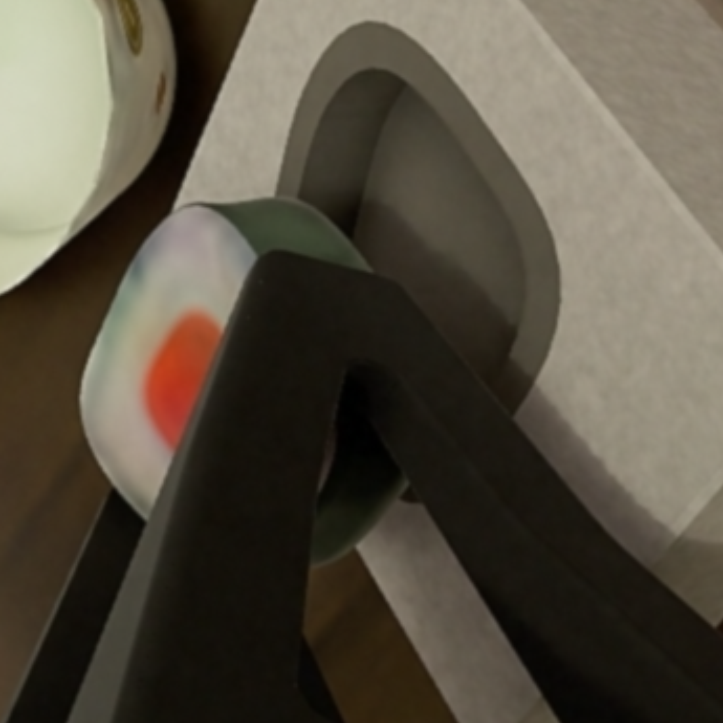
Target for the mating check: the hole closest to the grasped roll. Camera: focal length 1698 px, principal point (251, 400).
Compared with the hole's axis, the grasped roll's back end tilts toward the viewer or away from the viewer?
toward
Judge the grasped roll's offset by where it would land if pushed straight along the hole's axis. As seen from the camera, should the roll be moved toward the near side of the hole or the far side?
far
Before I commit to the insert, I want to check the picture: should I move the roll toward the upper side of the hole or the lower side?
Move it toward the upper side in the picture.
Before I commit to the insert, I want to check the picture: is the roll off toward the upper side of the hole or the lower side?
It's off toward the lower side in the picture.
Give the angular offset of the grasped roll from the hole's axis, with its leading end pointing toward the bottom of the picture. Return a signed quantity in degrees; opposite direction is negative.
1
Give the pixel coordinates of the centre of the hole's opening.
(391, 269)
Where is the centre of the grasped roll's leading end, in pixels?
(303, 384)
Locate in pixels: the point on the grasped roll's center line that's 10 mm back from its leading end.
(227, 396)
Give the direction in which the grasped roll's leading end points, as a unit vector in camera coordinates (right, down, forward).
[0.75, -0.12, 0.65]
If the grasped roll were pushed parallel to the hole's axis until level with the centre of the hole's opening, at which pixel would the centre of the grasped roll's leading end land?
(412, 364)
